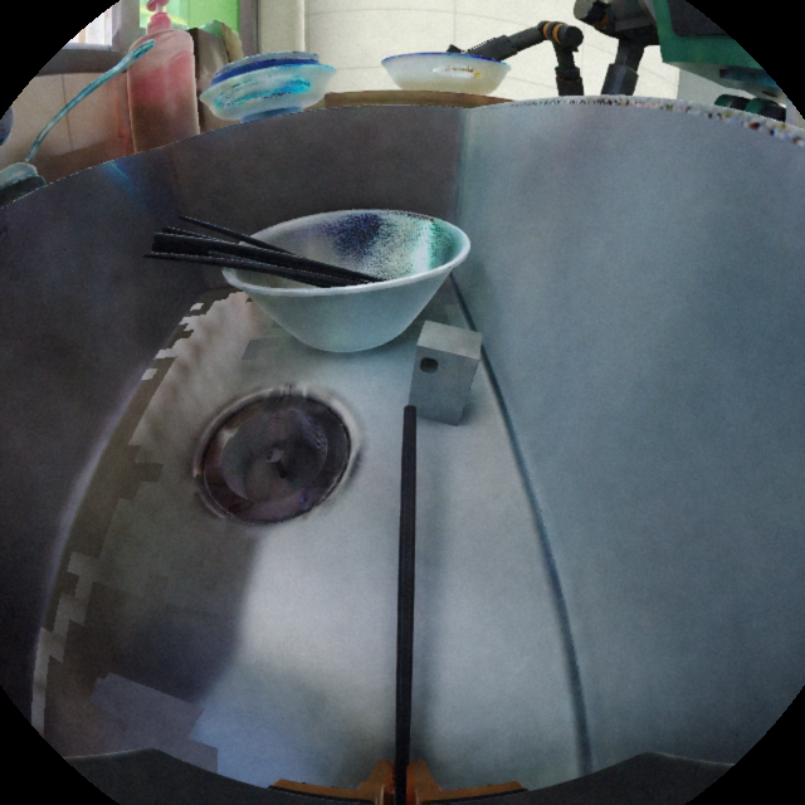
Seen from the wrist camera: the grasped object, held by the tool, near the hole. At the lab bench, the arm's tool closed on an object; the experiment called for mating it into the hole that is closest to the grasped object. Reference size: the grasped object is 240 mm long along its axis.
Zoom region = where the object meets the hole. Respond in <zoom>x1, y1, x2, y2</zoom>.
<zoom>350, 340, 480, 470</zoom>
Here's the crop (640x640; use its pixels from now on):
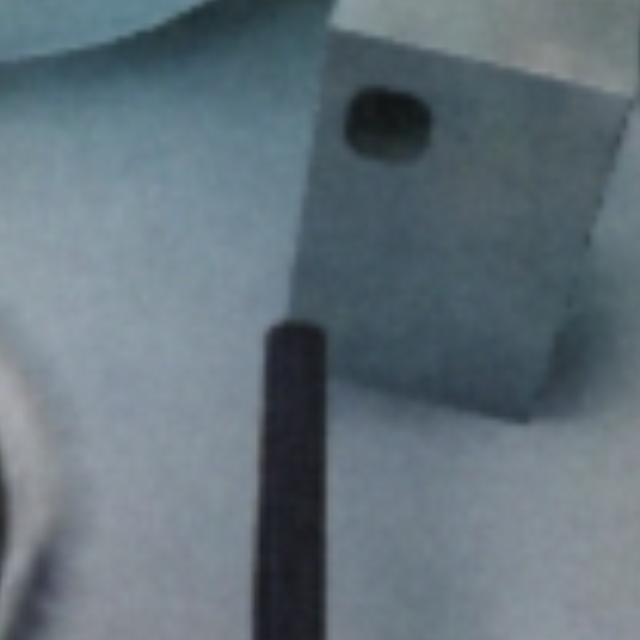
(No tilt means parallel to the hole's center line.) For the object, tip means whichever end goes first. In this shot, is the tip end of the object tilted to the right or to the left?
It's tilted to the left.
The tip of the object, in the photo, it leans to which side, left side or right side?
left
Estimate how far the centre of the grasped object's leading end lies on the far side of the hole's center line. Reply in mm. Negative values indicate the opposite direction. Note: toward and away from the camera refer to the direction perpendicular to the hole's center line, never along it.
10
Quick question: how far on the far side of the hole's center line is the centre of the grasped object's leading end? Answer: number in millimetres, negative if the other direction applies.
10
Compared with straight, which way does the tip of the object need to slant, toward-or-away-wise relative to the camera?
Away from the camera
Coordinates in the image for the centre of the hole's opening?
(388, 126)
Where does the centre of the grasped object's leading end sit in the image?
(295, 337)
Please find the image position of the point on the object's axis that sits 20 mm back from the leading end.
(292, 492)
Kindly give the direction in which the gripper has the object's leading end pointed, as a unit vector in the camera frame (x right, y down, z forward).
[0.02, -0.80, 0.60]
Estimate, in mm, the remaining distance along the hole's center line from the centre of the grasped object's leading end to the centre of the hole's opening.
27 mm
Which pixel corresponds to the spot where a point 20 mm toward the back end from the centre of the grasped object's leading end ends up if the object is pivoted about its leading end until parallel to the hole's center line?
(252, 473)
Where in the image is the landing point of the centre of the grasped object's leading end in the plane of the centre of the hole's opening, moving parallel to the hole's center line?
(343, 180)
